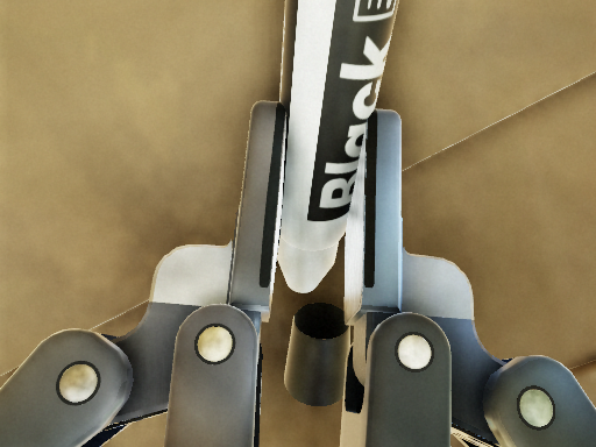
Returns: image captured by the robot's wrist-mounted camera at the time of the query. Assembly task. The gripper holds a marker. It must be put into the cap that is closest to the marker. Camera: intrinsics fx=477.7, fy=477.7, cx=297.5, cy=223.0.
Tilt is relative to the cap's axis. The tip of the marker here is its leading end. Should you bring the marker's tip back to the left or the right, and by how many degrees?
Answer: The right, 4°
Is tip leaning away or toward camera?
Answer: away
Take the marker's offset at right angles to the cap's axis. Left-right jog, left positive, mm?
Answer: -5.9 mm
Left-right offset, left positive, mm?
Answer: 5.9 mm
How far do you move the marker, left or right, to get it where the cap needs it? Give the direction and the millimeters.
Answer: 5.9 mm right
